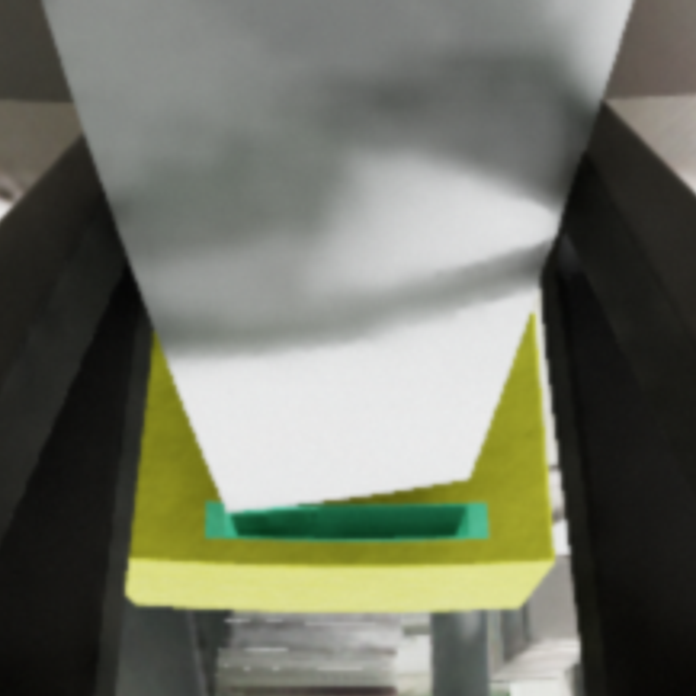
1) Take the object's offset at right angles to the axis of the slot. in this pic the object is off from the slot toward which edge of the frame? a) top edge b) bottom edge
a

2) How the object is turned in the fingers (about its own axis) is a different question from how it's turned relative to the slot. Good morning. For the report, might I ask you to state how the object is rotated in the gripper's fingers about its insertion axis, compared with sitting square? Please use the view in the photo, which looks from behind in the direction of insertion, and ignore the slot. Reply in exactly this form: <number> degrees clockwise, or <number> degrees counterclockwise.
8.6 degrees counterclockwise

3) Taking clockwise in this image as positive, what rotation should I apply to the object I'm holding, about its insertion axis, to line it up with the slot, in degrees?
+8.7°
